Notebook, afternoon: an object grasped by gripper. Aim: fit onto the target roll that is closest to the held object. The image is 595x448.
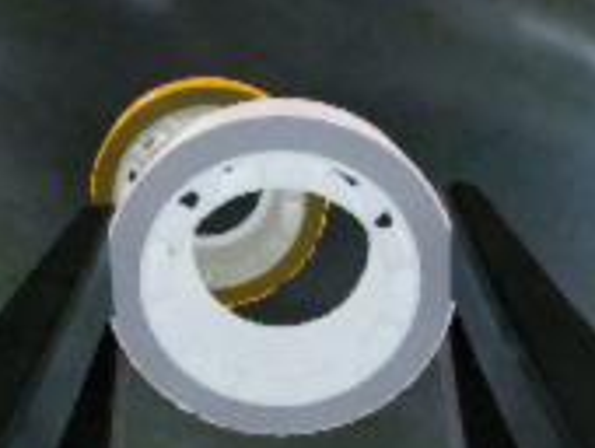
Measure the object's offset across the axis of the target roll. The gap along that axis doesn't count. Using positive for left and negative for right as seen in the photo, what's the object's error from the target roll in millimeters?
-8.7 mm
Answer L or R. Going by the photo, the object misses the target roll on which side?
R
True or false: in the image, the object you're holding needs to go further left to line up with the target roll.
True
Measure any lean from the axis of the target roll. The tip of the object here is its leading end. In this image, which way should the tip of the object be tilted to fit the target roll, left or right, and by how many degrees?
Left, 8 degrees
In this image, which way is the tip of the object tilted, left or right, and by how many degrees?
Right, 8 degrees
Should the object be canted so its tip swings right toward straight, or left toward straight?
Left
